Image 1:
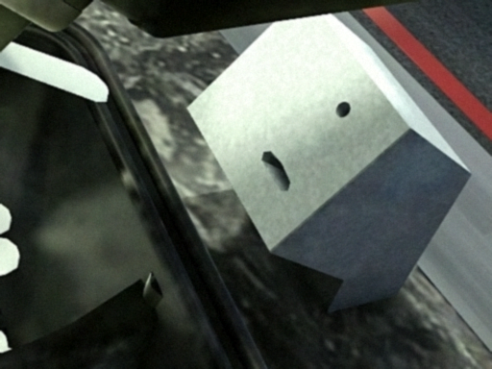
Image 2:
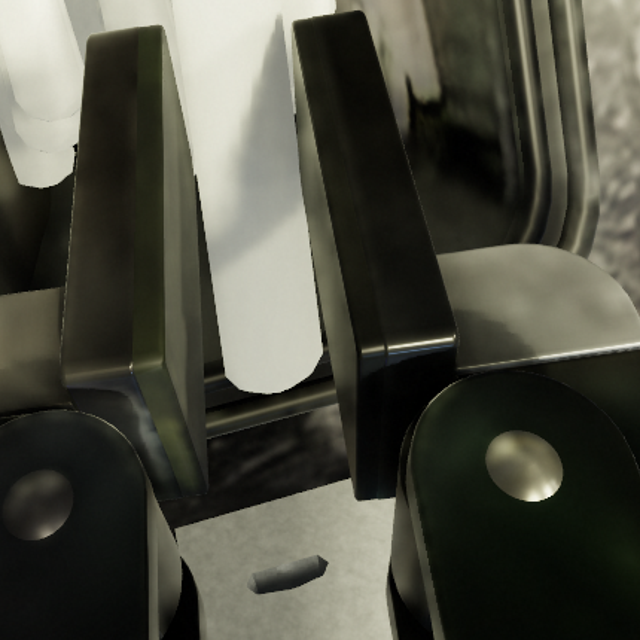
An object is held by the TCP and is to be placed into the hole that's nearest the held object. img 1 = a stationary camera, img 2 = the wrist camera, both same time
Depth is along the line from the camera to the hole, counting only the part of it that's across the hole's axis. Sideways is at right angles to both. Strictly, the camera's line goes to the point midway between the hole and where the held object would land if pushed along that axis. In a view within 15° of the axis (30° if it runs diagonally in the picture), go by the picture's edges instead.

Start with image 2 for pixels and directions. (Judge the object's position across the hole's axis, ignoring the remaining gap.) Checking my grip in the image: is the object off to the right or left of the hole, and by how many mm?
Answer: Right, 5.2 mm
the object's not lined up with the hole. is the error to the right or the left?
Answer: to the right
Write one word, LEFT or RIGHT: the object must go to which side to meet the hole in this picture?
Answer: LEFT
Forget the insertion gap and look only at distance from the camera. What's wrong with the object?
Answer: Too far from the camera.
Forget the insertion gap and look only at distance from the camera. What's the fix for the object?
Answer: Move it toward the camera.
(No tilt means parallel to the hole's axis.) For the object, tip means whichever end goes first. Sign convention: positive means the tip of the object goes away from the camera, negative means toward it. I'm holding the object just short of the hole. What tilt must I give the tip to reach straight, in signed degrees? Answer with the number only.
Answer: 7.8
